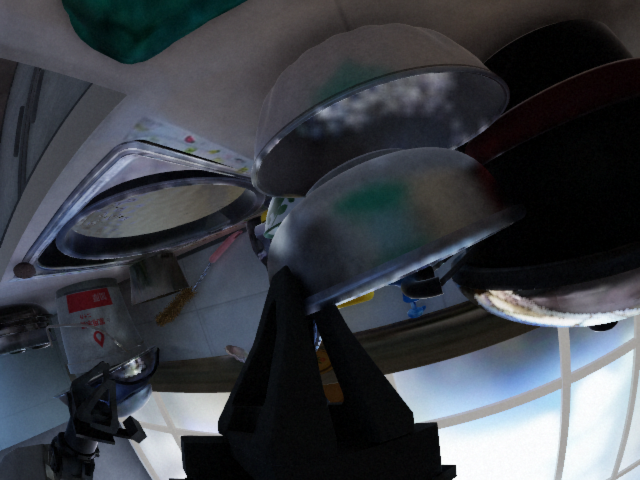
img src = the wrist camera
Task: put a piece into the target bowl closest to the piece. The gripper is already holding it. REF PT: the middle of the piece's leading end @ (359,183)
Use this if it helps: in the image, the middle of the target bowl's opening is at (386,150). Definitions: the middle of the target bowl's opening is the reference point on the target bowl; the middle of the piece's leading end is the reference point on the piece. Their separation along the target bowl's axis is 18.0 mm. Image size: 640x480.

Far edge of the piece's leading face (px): (369,199)
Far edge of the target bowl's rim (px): (390,176)
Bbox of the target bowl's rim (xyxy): [256, 73, 505, 196]
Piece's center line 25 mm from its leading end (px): (376,217)
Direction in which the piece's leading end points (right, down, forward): [-0.36, -0.90, 0.24]
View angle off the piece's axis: 69°
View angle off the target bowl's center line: 74°
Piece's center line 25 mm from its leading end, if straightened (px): (372,220)
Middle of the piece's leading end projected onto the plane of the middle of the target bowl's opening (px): (350,158)
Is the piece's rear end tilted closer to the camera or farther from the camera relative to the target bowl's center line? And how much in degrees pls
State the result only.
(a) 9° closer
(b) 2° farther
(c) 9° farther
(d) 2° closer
a
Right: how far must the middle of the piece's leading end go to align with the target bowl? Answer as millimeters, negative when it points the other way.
24.2
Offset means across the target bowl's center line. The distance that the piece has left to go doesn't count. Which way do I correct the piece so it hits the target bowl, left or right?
right
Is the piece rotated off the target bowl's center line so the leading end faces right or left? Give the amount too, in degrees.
7° left
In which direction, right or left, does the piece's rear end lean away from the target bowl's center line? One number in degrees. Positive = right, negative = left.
7
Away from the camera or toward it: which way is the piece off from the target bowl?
toward
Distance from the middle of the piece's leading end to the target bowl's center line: 26.2 mm
